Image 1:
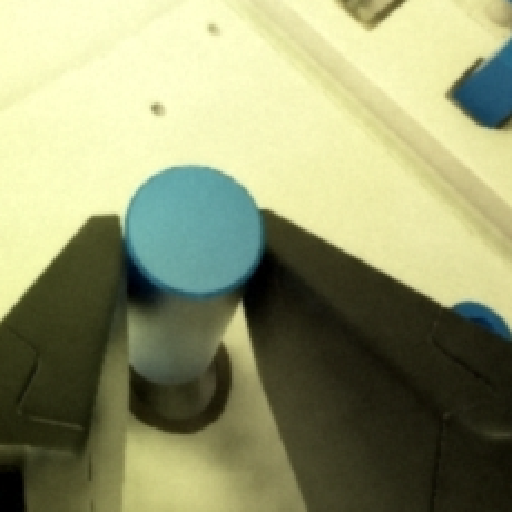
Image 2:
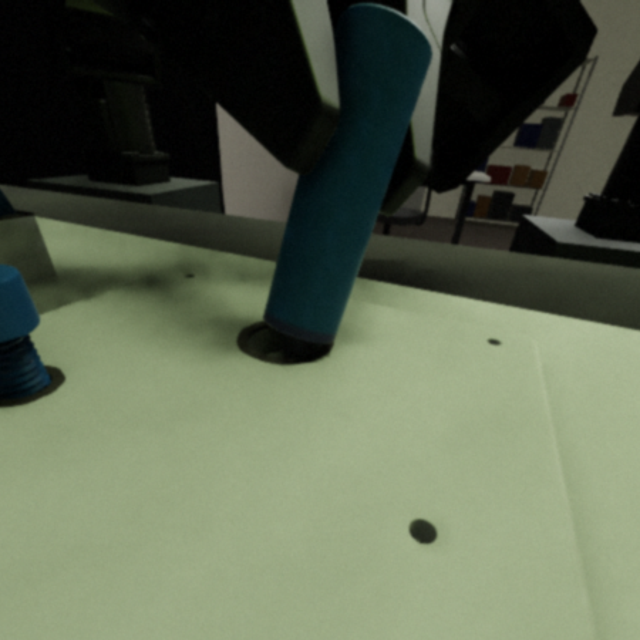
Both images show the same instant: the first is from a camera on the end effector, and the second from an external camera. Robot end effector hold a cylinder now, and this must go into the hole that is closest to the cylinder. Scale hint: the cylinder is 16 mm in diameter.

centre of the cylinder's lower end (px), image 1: [168, 335]
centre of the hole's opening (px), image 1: [171, 364]
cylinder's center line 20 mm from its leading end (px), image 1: [176, 300]
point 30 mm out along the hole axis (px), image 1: [251, 297]
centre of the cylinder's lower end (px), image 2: [298, 330]
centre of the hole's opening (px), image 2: [285, 338]
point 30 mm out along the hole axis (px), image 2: [286, 183]
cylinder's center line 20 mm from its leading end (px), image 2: [328, 231]
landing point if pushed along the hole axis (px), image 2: [298, 345]
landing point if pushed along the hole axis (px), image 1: [160, 342]
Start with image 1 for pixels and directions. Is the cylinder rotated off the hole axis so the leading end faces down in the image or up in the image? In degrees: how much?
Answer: 6 degrees up
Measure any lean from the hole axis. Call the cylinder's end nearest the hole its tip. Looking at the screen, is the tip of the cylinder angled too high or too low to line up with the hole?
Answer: Too high
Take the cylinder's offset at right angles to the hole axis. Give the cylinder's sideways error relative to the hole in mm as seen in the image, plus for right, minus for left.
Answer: -1.8 mm
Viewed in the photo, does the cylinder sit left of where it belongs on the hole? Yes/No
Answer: Yes
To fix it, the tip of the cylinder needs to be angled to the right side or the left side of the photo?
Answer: It needs to be angled to the left side.
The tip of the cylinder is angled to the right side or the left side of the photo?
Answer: It is angled to the right side.
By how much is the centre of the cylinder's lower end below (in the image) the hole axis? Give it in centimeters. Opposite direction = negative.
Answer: -0.36
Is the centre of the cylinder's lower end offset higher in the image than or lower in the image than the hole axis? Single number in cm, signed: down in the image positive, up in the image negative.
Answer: -0.36
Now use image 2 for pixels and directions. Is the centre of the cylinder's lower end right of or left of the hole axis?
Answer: right
